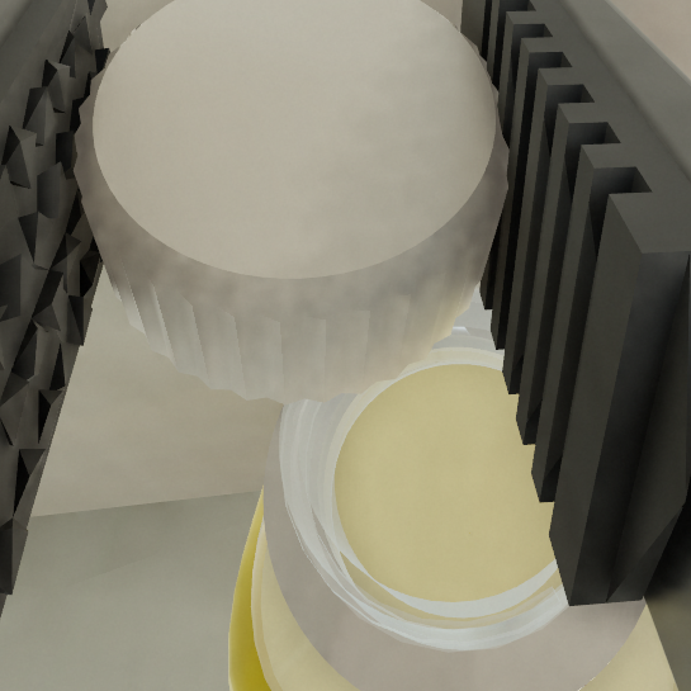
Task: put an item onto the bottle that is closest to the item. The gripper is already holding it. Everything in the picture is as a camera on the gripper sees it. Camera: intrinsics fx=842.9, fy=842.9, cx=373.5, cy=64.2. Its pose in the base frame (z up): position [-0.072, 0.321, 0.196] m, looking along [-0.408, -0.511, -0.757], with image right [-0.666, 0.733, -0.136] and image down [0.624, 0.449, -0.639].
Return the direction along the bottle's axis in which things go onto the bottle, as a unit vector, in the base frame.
[0.00, 0.00, -1.00]

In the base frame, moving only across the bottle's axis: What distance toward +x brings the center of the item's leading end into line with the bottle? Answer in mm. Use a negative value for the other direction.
3.8

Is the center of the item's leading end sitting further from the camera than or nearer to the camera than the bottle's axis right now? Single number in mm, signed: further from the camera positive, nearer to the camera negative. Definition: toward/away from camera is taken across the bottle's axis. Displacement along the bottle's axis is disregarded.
17.3

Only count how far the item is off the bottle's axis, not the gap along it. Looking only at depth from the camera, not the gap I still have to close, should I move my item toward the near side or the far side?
Toward the near side.

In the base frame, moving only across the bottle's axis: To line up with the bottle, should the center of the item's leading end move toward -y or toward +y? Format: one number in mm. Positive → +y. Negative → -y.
17.7

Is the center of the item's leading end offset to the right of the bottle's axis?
No

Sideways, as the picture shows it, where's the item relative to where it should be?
Too far left

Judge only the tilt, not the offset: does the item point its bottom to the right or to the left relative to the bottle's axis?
Left

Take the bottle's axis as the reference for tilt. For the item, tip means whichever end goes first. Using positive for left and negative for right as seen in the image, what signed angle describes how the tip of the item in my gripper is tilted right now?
11°

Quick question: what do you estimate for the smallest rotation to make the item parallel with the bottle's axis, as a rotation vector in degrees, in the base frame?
[6, 9, 0]

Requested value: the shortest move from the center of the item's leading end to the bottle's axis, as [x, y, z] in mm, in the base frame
[3.8, 17.7, 0.0]
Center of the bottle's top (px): [445, 426]
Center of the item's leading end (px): [300, 220]
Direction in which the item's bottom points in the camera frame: [-0.05, 0.68, 0.73]
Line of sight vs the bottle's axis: 17 degrees
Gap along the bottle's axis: 5.9 mm
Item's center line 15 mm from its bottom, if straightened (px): [256, 110]
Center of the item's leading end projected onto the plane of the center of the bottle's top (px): [314, 254]
